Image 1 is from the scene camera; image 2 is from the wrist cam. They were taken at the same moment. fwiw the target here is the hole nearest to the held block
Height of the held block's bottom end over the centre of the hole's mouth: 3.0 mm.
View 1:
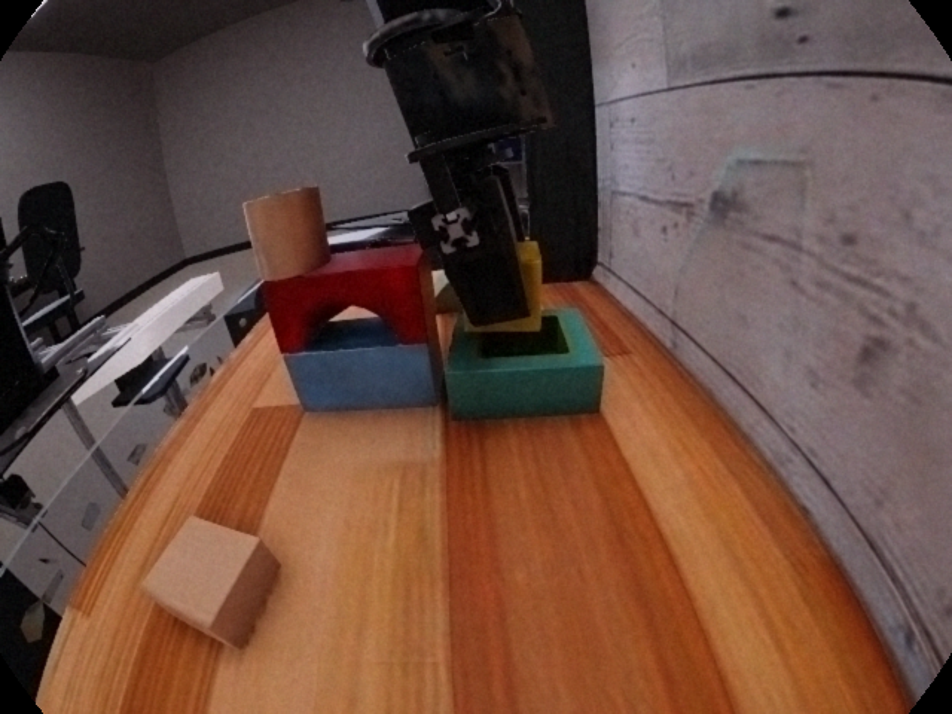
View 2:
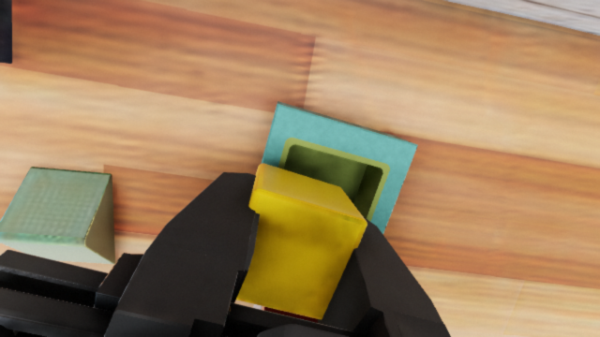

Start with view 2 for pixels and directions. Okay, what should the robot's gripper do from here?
Roll the held block 3 deg counterclockwise, as seen from its rear end. Move the held block 13 mm right. Then guide it straight in.

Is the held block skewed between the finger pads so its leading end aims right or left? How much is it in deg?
1 deg right

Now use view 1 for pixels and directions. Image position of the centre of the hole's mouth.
(520, 334)

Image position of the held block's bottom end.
(503, 317)

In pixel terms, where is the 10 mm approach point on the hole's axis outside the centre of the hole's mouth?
(519, 311)

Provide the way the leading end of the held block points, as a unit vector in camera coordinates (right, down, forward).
[0.06, 0.86, 0.51]

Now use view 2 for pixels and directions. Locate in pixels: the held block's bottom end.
(288, 214)

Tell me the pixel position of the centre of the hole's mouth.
(323, 202)

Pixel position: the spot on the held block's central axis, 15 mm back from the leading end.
(290, 234)

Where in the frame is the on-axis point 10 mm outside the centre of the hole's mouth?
(328, 213)

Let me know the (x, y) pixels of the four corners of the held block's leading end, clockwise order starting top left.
(259, 161), (343, 187), (313, 263), (233, 242)

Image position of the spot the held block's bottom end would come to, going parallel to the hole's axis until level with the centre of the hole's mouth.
(287, 211)

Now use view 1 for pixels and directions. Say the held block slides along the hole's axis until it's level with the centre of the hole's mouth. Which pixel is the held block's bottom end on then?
(503, 323)

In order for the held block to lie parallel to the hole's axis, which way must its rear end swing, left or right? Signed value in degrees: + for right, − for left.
-2

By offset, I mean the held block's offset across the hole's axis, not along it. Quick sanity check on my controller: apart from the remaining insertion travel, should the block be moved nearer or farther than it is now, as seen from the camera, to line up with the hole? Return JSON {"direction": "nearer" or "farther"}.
{"direction": "nearer"}

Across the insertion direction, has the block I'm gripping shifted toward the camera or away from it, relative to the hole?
It has shifted away from the camera.
